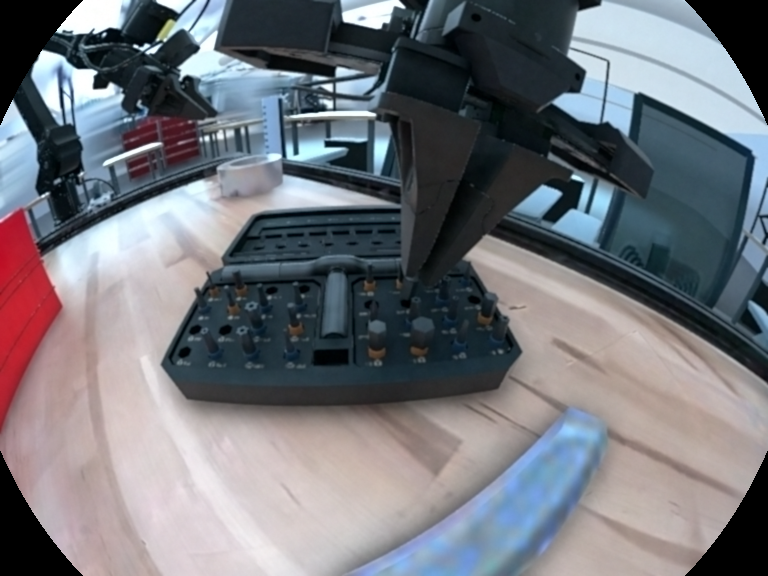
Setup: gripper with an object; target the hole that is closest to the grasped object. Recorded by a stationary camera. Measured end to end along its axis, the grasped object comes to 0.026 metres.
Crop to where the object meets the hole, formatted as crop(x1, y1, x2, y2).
crop(350, 250, 450, 350)
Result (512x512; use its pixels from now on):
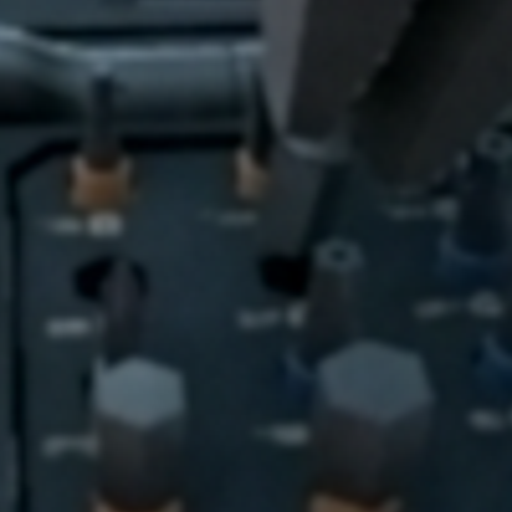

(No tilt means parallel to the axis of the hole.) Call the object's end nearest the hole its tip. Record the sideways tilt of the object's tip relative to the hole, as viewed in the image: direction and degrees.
Left, 11.0°

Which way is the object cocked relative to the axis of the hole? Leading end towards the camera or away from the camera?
towards

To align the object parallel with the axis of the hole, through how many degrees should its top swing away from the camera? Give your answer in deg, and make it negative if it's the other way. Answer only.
-16.2

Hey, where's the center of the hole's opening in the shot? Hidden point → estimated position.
(295, 272)

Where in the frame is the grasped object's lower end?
(286, 243)

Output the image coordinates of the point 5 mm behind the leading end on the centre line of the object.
(301, 195)

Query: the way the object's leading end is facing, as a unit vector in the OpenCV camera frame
[-0.25, 0.90, 0.36]

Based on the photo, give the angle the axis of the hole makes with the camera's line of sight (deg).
50.6°

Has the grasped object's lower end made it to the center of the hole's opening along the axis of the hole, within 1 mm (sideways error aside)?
no

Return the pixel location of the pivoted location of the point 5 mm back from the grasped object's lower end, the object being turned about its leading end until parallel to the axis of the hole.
(290, 200)

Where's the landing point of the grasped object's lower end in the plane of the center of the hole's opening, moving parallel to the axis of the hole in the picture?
(281, 288)
